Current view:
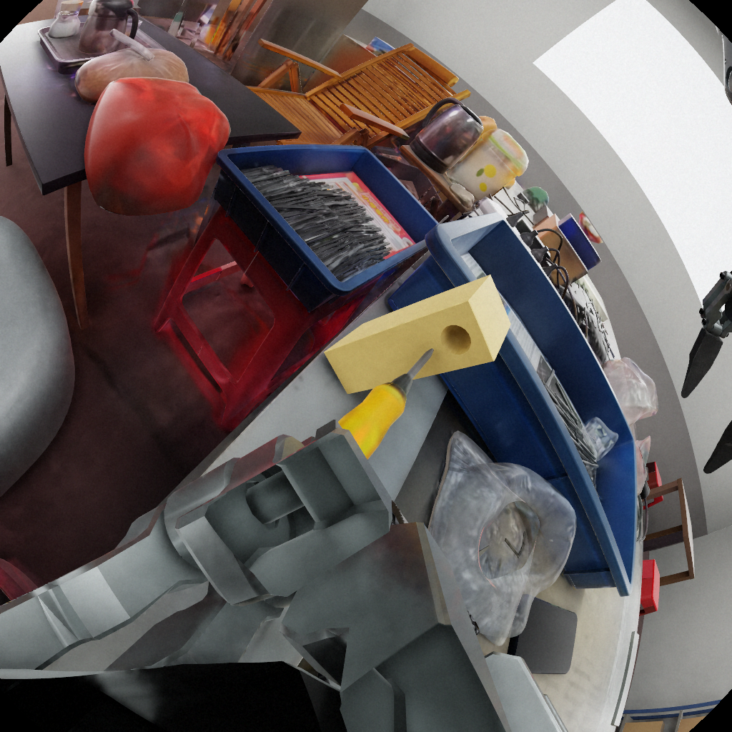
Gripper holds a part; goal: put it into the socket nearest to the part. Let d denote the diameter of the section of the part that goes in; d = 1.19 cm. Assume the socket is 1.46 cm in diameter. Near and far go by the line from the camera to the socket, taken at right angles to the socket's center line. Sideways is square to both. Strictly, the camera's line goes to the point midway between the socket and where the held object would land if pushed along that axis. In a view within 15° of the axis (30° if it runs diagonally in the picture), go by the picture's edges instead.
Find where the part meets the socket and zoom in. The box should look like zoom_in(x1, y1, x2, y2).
zoom_in(380, 290, 490, 400)
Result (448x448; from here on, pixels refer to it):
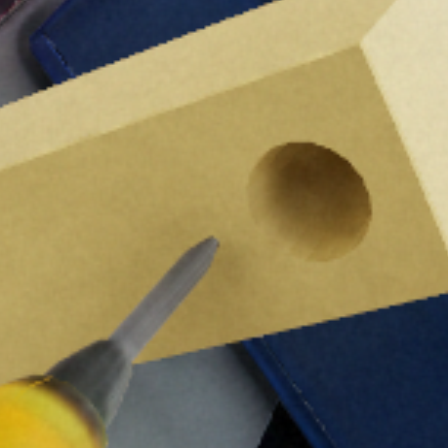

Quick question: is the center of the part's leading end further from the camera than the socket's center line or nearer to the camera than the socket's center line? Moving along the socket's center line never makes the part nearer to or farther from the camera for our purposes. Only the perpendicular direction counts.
Further

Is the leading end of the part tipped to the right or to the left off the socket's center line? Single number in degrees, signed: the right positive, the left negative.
0
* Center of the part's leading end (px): (212, 242)
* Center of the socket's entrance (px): (308, 202)
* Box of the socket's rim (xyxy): [246, 141, 371, 261]
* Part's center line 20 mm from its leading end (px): (137, 329)
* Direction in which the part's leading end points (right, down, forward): [0.53, -0.48, 0.70]
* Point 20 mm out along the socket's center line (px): (244, 286)
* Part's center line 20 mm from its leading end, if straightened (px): (138, 328)
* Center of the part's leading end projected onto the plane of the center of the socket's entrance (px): (223, 229)
